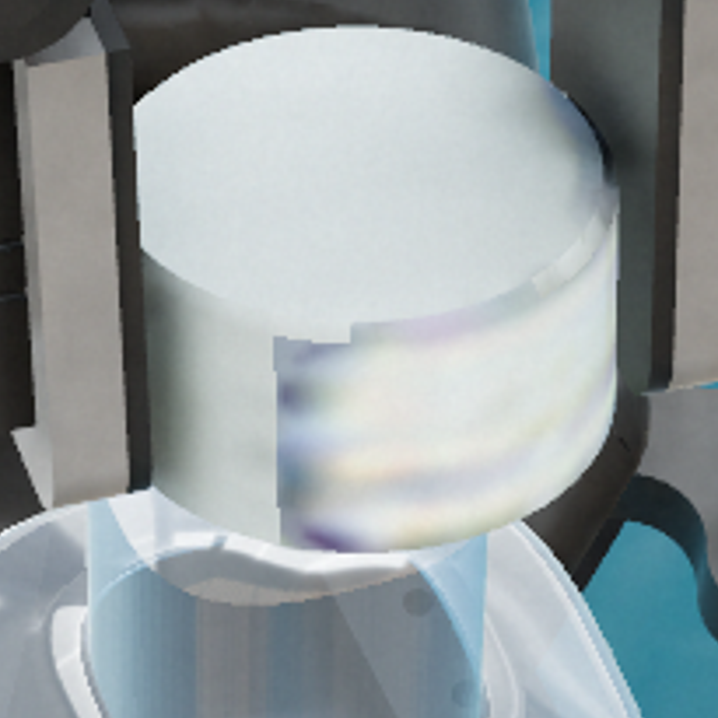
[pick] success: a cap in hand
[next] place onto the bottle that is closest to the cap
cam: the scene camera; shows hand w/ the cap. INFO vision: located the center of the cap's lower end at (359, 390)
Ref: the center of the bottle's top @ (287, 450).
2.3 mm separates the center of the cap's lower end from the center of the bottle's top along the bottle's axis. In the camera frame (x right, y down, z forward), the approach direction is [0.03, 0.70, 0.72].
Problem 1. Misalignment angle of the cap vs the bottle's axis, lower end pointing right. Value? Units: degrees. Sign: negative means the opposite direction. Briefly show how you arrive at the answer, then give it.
Lower end at (359, 390)
10 mm back along its center line: (356, 270)
If it were straight, that would be at (361, 283)
The difference has a component of 5.5 px left
At about 15.3 px/mm, that's 5.5 / 15.3 = 0.4 mm
Its top leans asin(0.4 / 10) = 2° that way, so its lower end points right
Answer: 2

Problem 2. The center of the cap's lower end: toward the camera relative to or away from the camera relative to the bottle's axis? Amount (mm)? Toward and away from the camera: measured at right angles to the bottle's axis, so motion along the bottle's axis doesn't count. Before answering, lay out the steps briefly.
Lower end at (359, 390), bottle at (287, 450)
Gap along the axis ≈ 2.3 mm
Pushed straight on, it lands at (359, 415)
Its miss has a component of 36.5 px away from the camera
Scale that way ≈ 10.73 px/mm
Offset = 36.5 / 10.73 = 3.4 mm
Answer: 3.4 mm away

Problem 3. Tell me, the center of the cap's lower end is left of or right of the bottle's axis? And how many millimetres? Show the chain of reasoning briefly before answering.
Lower end at (359, 390), bottle at (287, 450)
Gap along the axis ≈ 2.3 mm
Pushed straight on, it lands at (359, 415)
Its miss has a component of 71.6 px right
Scale that way ≈ 15.06 px/mm
Offset = 71.6 / 15.06 = 4.8 mm
Answer: 4.8 mm right

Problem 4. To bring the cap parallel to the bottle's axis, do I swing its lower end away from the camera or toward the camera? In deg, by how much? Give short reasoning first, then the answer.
Lower end at (359, 390)
10 mm back along its center line: (356, 270)
If it were straight, that would be at (361, 283)
The difference has a component of 13.5 px away from the camera
At about 10.67 px/mm, that's 13.5 / 10.67 = 1.3 mm
Its top leans asin(1.3 / 10) = 7° that way, so its lower end points toward the camera
Answer: 7° away

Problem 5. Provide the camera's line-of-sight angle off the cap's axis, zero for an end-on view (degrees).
52

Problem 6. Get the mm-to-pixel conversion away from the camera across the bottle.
10.8

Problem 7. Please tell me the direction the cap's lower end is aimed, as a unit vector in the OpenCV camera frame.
[0.06, 0.78, 0.62]
